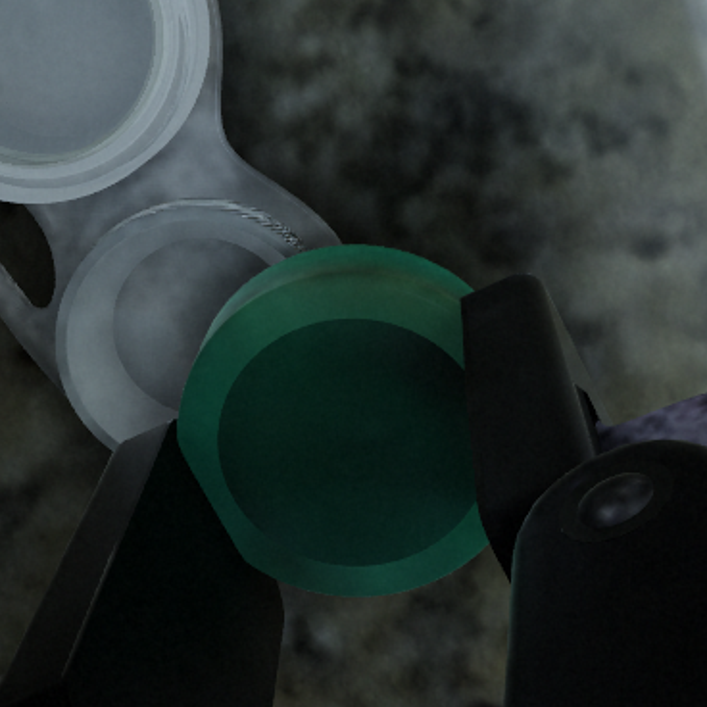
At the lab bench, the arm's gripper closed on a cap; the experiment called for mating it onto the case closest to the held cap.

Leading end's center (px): (357, 399)
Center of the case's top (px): (194, 347)
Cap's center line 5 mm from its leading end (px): (355, 424)
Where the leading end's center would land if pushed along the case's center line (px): (357, 390)

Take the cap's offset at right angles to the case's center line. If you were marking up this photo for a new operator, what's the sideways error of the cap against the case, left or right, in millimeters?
Right, 16 mm

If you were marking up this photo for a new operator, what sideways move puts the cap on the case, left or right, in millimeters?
Left, 16 mm

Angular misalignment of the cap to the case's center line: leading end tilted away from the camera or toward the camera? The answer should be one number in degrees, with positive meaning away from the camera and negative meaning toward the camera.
-6.0

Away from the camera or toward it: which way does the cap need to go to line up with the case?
toward
